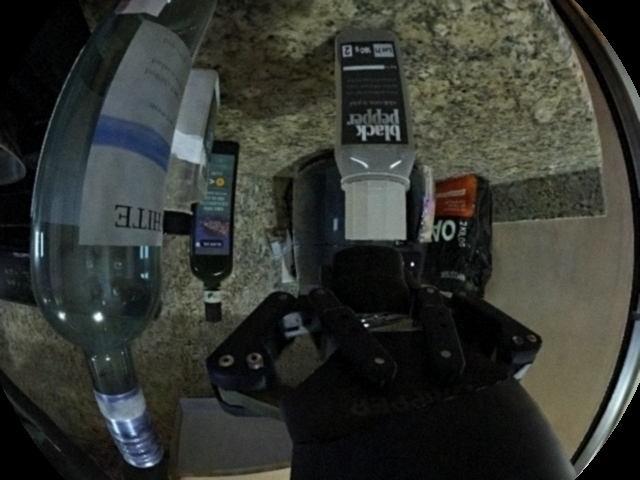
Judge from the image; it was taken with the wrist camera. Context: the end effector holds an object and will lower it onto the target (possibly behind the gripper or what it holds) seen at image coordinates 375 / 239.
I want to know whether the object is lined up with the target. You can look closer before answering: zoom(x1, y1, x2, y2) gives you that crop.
zoom(300, 210, 450, 360)
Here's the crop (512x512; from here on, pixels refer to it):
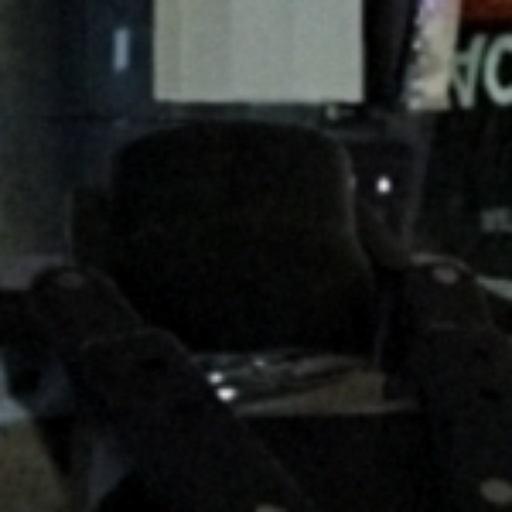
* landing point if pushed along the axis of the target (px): [229, 98]
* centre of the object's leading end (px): [228, 168]
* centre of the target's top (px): [257, 100]
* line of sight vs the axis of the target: 88°
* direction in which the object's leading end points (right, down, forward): [0.02, -0.90, 0.44]
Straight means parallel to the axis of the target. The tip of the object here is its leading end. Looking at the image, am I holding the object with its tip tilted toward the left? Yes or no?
Yes
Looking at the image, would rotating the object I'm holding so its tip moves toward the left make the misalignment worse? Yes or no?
Yes
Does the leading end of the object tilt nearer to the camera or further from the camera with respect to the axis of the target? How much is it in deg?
24° further
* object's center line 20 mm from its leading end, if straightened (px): [225, 272]
